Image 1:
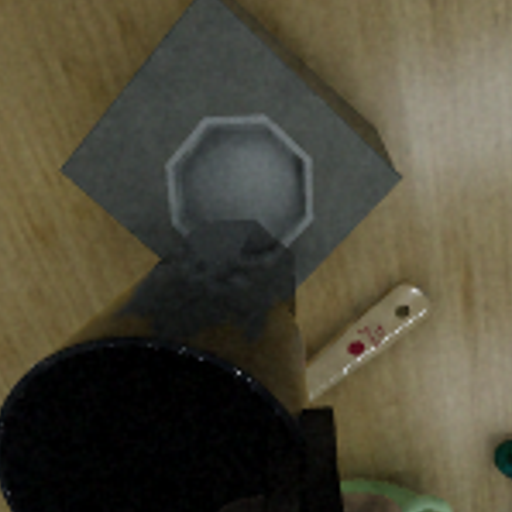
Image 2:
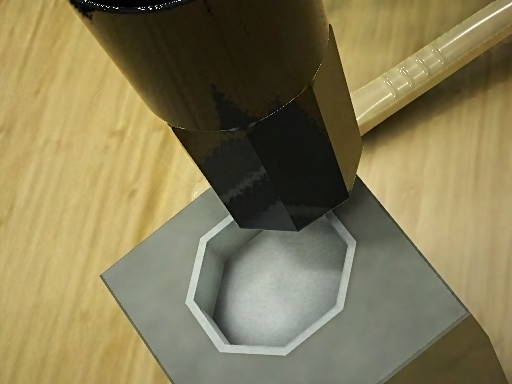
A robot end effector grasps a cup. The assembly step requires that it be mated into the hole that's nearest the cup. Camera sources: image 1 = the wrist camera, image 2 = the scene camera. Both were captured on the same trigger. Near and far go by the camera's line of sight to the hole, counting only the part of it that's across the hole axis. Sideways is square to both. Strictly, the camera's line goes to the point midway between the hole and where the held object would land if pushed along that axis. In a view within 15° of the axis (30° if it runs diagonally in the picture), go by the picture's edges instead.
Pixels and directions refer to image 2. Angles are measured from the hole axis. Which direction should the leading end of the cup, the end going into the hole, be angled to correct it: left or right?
right
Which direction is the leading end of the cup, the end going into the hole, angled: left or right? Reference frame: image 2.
left
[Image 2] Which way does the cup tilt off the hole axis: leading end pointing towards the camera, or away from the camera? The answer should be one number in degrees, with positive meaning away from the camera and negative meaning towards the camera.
-2.6
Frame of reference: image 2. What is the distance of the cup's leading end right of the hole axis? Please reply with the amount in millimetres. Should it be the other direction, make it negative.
27.2
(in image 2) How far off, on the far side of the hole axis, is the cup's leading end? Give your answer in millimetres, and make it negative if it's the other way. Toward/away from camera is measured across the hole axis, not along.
20.4
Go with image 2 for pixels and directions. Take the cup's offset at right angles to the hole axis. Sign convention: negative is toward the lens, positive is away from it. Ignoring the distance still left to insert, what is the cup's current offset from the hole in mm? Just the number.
20.4
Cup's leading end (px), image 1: (235,278)
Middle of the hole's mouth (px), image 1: (240,191)
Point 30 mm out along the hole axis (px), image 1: (232,200)
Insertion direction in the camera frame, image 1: [0.04, -0.29, 0.96]
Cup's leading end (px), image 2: (288,171)
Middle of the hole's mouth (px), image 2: (269,272)
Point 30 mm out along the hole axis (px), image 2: (234,234)
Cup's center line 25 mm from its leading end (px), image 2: (267,127)
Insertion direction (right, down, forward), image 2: [0.39, 0.45, 0.80]
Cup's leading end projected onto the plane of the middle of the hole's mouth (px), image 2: (298,183)
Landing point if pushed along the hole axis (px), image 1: (237,273)
